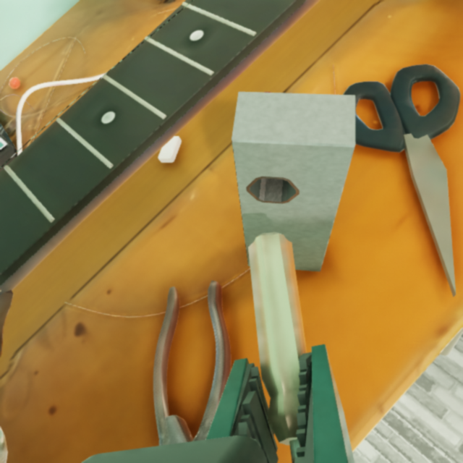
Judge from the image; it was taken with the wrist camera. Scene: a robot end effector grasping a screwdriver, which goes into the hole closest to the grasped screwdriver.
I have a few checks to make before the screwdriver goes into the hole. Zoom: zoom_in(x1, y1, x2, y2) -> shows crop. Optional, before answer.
zoom_in(140, 180, 390, 430)
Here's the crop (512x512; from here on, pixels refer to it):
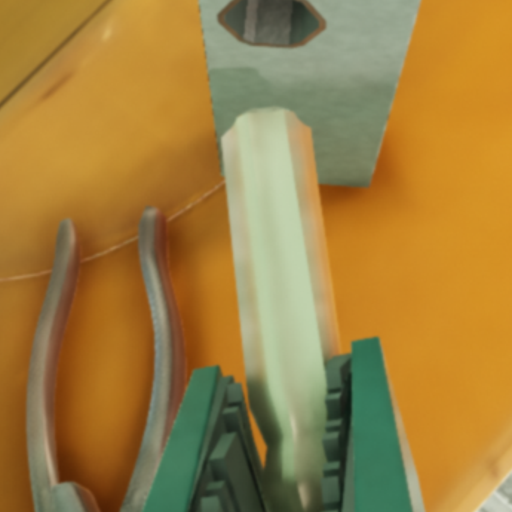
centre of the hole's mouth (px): [271, 21]
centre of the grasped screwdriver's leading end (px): [264, 122]
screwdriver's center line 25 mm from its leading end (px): [281, 246]
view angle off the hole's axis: 58.8°
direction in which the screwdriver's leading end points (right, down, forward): [-0.06, -0.79, 0.61]
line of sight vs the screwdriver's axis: 54.1°
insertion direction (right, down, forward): [0.12, -0.90, 0.43]
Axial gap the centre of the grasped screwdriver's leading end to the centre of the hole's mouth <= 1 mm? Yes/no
no
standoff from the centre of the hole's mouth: 20.0 mm
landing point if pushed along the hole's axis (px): [273, 26]
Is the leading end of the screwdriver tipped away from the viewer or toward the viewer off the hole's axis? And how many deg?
11.8° away
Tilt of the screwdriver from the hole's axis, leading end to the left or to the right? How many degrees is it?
10.3° left
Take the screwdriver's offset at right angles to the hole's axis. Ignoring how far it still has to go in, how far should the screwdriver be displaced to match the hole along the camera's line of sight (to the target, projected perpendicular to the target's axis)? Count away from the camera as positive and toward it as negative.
-1.7 mm
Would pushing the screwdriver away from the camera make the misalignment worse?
Yes
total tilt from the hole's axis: 15.6°
